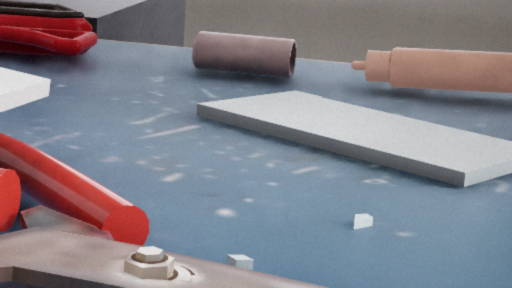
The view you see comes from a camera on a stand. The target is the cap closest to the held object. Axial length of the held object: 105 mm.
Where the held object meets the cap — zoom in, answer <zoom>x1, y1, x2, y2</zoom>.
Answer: <zoom>220, 0, 440, 220</zoom>
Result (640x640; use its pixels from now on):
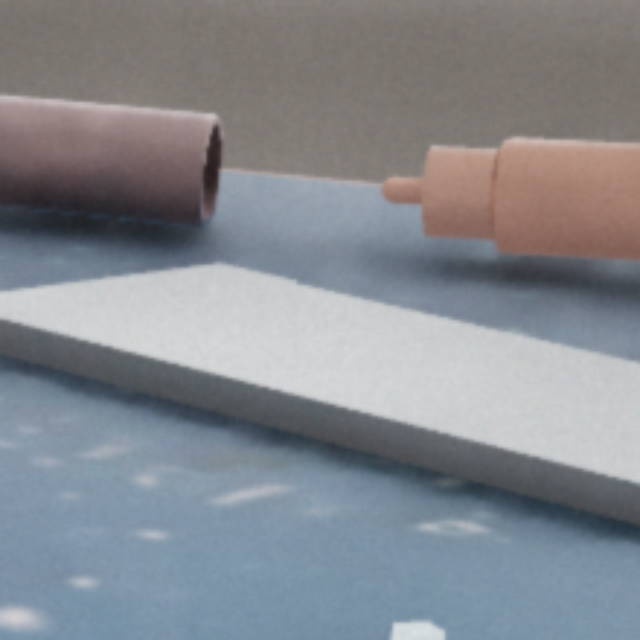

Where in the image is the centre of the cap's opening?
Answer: [211, 171]

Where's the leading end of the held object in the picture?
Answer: [381, 189]

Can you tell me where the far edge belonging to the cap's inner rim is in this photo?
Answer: [219, 172]

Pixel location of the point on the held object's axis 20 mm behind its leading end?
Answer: [582, 199]

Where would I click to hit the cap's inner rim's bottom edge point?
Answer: [207, 219]

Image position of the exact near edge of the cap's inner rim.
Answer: [204, 170]

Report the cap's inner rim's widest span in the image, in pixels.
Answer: 96 px

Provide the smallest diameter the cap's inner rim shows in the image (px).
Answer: 15 px

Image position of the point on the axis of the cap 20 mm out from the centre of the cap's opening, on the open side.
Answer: [409, 190]

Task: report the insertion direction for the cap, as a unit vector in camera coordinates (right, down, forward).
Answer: [-0.98, -0.11, 0.18]

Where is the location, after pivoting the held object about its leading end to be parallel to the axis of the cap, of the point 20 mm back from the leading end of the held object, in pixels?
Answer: [582, 209]

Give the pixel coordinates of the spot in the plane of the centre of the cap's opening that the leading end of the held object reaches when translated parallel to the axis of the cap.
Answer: [211, 172]

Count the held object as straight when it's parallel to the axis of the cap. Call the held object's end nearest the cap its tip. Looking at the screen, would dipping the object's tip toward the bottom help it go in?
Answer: No

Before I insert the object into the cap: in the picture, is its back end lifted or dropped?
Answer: Lifted
